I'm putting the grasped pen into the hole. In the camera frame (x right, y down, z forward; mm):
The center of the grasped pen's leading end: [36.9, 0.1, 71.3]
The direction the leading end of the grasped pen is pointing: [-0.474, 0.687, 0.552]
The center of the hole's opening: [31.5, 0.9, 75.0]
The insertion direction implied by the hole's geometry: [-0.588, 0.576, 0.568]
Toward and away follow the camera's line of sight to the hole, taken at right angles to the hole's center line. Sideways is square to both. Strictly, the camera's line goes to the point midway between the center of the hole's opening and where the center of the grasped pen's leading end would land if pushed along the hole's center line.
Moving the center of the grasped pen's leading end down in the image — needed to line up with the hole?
no
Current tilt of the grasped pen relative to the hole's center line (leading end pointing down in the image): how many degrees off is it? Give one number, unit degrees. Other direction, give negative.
9
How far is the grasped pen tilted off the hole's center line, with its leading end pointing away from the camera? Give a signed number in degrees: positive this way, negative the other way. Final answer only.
2
